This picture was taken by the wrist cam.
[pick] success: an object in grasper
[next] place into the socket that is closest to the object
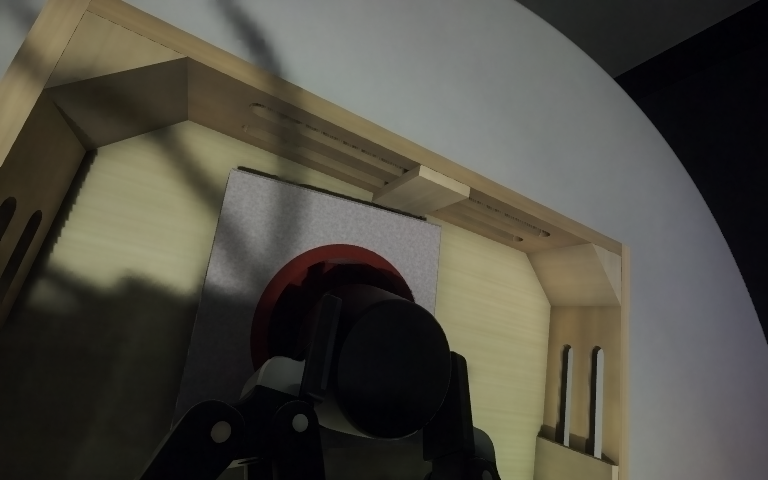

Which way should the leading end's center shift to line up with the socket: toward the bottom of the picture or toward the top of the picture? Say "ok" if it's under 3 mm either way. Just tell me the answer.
up

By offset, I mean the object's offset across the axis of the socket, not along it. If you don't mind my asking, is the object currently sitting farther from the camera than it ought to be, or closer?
farther

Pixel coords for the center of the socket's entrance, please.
[344, 332]

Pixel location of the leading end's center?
[356, 354]

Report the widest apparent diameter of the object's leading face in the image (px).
148

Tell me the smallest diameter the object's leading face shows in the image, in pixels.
128

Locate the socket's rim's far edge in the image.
[406, 347]

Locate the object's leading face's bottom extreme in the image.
[338, 430]

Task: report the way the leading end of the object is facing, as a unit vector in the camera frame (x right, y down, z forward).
[-0.45, 0.15, 0.88]

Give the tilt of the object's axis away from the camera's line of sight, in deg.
24

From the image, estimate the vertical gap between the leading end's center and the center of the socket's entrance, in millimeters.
2

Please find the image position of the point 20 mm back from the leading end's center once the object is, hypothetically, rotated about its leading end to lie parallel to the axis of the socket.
[377, 360]

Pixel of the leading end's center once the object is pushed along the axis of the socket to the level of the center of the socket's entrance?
[355, 353]
